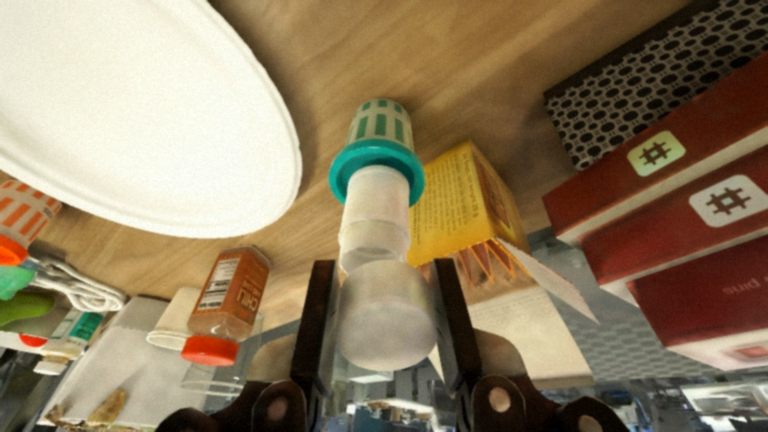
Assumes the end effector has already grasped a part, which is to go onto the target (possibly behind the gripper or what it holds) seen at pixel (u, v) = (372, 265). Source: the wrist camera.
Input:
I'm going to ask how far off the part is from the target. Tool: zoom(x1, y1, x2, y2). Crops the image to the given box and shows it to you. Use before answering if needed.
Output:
zoom(280, 210, 500, 430)
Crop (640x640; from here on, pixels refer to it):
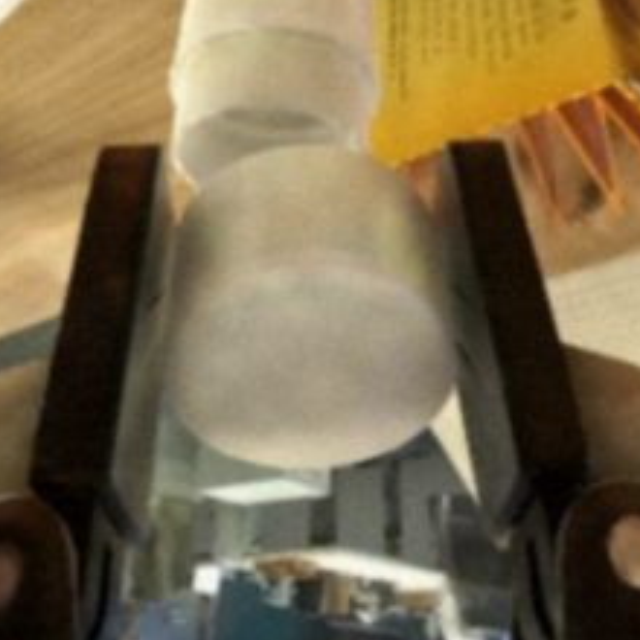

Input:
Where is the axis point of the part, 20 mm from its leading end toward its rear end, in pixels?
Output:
(311, 384)

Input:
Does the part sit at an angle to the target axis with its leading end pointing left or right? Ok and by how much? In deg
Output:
left, 3°

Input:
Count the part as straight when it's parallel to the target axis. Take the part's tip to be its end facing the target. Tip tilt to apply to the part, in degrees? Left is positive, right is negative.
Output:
-3°

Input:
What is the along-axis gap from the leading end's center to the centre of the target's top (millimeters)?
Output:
17 mm

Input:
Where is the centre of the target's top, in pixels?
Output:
(269, 161)

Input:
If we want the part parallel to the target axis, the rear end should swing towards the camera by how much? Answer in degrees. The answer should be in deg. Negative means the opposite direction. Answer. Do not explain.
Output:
-21

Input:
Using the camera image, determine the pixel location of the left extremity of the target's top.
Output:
(168, 156)

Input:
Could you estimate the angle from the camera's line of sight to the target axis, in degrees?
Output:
60°

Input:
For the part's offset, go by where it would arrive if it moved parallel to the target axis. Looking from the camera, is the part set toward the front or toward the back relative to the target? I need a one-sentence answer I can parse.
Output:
It is set toward the front.

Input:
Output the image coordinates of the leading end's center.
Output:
(306, 246)

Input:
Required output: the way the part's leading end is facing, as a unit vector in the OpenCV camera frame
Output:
[-0.02, -0.50, 0.87]

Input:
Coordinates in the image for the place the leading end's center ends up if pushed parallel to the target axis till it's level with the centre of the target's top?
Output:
(310, 128)
